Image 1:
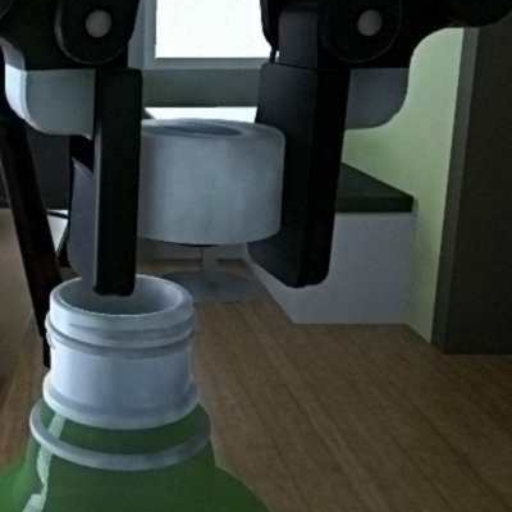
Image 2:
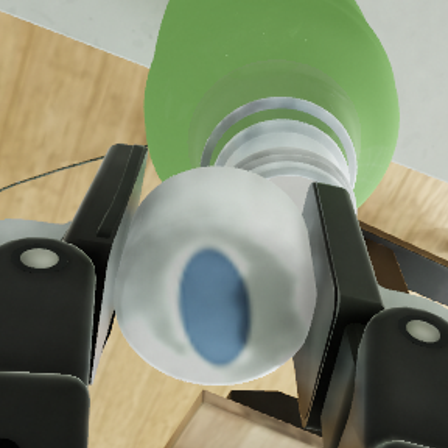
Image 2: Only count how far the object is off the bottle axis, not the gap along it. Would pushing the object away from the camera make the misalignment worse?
No
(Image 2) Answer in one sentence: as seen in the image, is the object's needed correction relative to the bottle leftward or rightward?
Its needed correction is rightward.
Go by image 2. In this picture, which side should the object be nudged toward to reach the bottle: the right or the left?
It should be nudged toward the right.
